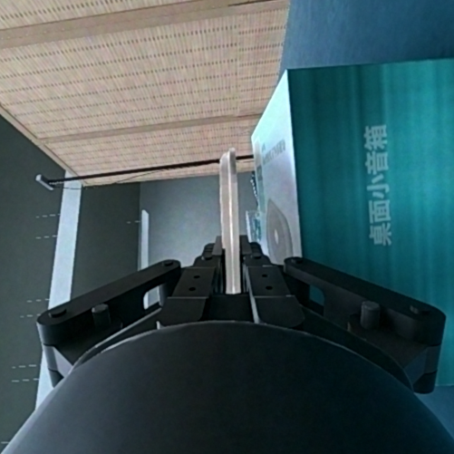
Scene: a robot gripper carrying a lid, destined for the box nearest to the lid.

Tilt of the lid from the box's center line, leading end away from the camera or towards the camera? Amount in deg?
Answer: 1 degree towards
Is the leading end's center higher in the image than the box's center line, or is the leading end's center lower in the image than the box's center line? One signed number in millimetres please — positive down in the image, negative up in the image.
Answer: 0
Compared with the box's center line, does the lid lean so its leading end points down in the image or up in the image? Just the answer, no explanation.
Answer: Down
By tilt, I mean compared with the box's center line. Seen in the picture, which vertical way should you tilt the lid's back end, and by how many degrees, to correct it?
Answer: Down, 4°
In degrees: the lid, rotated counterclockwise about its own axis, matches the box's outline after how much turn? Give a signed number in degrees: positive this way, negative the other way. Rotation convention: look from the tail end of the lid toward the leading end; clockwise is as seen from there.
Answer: 9
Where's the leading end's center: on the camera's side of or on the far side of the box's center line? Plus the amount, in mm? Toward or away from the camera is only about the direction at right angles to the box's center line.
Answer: Unclear from this view: probably between 8 mm to the far side and 30 mm to the far side. A closer look or another angle would help.
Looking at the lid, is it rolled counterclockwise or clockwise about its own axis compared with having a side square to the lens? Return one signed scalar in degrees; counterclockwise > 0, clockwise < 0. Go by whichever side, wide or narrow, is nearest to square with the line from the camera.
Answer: -17
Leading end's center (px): (236, 223)
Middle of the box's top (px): (271, 219)
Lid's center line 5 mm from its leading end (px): (230, 223)
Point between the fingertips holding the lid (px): (232, 253)
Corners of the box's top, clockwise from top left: (286, 67), (312, 388), (265, 280), (251, 136)
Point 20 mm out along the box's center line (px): (247, 221)
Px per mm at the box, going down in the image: 1.2
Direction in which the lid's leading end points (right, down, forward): [1.00, -0.04, -0.06]
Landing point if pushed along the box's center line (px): (269, 220)
